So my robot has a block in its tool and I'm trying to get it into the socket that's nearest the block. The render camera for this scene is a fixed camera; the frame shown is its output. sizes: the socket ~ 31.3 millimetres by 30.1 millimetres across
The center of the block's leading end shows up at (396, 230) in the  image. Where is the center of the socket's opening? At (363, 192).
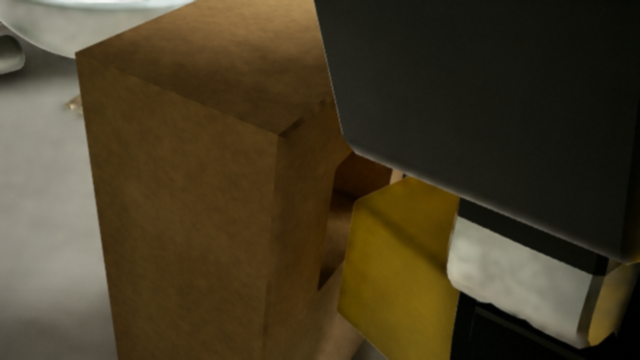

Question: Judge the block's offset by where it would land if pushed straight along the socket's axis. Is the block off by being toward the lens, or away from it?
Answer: Toward the lens, 1.9 mm.
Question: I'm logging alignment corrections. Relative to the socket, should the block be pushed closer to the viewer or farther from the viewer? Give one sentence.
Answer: It should be pushed farther from the viewer.
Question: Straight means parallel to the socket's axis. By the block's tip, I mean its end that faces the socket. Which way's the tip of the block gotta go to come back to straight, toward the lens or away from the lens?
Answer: Toward
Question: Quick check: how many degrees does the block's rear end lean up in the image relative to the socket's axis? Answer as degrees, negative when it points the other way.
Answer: -12
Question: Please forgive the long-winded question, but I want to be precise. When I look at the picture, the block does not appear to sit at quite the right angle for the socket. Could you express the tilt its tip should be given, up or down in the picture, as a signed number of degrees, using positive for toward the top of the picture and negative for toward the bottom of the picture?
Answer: -12°
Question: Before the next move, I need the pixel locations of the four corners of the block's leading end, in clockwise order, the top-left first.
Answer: (351, 199), (460, 149), (431, 254), (333, 311)
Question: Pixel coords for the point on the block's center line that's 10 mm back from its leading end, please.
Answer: (436, 260)
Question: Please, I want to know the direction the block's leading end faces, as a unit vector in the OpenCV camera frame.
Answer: [-0.64, -0.50, 0.58]
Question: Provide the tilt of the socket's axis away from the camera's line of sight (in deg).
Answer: 74°
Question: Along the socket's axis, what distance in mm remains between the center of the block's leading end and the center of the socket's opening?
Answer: 9.4 mm
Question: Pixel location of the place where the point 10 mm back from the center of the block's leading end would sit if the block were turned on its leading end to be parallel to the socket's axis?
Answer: (446, 251)
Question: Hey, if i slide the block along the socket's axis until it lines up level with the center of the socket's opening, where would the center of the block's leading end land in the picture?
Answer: (352, 211)
